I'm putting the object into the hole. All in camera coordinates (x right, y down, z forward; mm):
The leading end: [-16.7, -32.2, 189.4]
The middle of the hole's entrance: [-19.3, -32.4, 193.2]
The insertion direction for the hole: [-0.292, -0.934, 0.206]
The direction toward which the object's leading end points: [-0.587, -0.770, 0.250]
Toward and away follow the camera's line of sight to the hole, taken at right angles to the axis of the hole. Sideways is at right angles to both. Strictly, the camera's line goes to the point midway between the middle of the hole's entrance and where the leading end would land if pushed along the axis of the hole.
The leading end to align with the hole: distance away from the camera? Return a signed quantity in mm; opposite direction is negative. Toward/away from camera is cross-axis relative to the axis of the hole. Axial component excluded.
3.6

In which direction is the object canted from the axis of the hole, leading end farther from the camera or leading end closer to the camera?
Farther

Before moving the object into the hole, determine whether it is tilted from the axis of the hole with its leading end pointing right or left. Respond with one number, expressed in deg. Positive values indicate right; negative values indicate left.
-19
